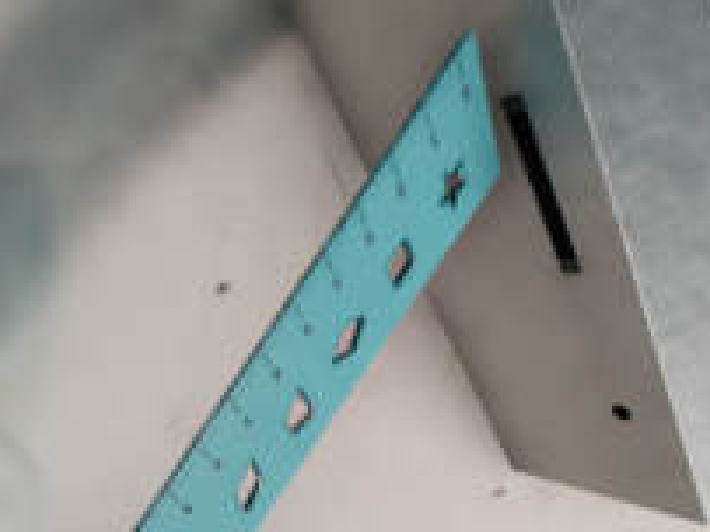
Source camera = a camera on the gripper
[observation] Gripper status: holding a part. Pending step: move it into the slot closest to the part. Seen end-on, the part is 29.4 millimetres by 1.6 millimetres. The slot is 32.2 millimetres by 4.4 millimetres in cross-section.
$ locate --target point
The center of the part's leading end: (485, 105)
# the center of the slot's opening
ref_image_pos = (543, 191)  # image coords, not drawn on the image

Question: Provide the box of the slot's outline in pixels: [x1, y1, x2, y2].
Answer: [507, 111, 575, 260]
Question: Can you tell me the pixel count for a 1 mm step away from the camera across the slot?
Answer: 3.8
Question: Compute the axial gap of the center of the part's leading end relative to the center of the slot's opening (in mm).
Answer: 3.4 mm
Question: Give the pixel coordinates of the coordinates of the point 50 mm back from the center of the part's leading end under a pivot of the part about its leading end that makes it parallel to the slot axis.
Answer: (292, 304)
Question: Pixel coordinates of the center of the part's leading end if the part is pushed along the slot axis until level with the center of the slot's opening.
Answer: (499, 91)
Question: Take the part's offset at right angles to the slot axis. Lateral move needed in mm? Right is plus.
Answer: 19.7 mm
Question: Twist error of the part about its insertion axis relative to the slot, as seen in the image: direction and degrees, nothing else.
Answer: clockwise 19°
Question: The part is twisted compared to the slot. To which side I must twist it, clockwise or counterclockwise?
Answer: Counterclockwise
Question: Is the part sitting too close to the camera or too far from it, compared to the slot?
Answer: Too close
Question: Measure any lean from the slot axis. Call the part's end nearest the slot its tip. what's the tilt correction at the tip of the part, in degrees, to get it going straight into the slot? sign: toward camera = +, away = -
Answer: +4°
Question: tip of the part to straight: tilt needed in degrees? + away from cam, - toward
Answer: -4°
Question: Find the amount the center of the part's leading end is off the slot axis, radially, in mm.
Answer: 20.9 mm
